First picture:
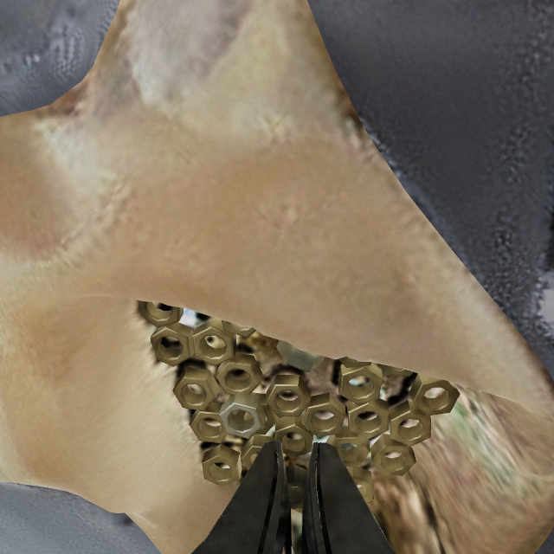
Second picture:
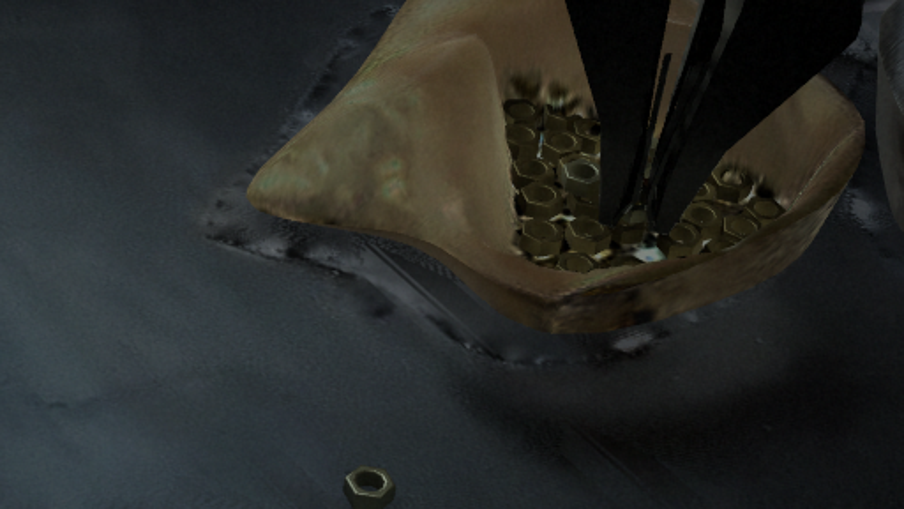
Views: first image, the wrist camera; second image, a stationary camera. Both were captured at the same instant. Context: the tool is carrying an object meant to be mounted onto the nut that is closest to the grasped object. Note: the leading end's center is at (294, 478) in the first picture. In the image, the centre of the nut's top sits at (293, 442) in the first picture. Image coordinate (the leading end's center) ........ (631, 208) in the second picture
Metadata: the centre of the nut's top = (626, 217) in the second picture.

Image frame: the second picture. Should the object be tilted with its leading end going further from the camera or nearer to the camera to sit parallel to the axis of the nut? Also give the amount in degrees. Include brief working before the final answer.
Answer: If it were straight, the object would be seen about 54° from end-on
It's seen about 47° from end-on
Its tail end leans 54 - 47 = 7° nearer to the camera, so its leading end points further from the camera
Final answer: nearer, 7°
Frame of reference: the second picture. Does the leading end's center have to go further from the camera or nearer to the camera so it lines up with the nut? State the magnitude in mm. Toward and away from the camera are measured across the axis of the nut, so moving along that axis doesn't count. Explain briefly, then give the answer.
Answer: The second picture: leading end at (631, 208), nut at (626, 217)
The first picture: leading end at (294, 478), nut at (293, 442)
Let g be the gap along the axis, d the offset away from the second picture's camera, and s the offset to the right in the second picture
s ≈ 0.7 mm
In the second picture it looks 1.9 mm out along the axis: 0.81 g + 0.59 d = 1.9
In the first picture it looks 6.9 mm out along the axis: 0.66 g - 0.75 d - 0.03 s = 6.9
Solving: g = 5.5 mm, d = -4.4 mm
Final answer: further, 4.4 mm
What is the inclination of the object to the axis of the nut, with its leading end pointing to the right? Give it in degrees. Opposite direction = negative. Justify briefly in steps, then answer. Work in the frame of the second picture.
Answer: Leading end at (631, 208)
10 mm back along its center line: (642, 173)
If it were straight, that would be at (640, 168)
The difference has a component of 3.1 px to the right
At about 5.14 px/mm, that's 3.1 / 5.14 = 0.6 mm
Its tail end leans asin(0.6 / 10) = 3° that way, so its leading end points to the left
Final answer: -3
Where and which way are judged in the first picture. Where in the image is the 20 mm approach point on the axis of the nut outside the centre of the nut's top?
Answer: (286, 524)
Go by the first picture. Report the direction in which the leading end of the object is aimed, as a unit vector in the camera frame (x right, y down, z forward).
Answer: [0.04, -0.50, 0.86]
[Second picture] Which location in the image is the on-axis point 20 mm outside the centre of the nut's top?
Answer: (644, 136)
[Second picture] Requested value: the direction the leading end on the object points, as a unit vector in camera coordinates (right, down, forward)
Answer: [-0.17, 0.69, 0.71]
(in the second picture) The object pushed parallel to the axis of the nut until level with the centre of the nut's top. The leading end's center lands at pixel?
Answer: (627, 230)
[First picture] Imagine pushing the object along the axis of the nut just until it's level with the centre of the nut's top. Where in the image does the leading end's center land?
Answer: (296, 458)
